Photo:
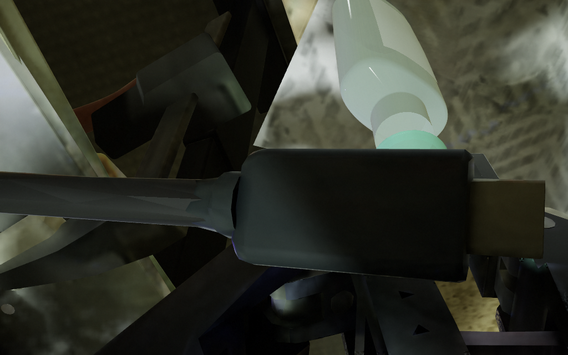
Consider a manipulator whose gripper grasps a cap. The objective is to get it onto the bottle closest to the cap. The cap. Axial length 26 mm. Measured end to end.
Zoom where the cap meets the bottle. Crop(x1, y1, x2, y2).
crop(350, 80, 490, 220)
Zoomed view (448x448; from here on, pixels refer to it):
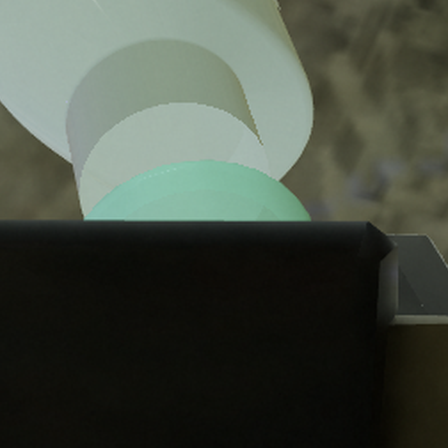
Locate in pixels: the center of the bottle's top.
[174, 186]
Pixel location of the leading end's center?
[190, 265]
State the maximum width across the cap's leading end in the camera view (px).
254 px
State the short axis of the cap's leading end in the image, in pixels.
203 px
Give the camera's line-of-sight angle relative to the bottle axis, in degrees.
31 degrees
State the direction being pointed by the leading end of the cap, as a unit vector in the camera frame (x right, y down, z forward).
[0.01, -0.57, 0.82]
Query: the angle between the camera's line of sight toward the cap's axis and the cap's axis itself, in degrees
35 degrees
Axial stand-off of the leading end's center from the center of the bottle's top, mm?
9.2 mm
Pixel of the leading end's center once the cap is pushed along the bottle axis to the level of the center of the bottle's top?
[176, 213]
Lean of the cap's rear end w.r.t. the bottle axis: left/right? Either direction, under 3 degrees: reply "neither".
neither
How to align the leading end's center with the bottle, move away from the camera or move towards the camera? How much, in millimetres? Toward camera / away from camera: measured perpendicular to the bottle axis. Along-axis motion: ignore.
Towards, 2.9 mm
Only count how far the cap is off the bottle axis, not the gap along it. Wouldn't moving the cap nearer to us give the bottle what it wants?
Yes
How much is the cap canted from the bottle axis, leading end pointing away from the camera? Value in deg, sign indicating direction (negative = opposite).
-1
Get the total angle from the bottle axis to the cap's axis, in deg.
1 degree
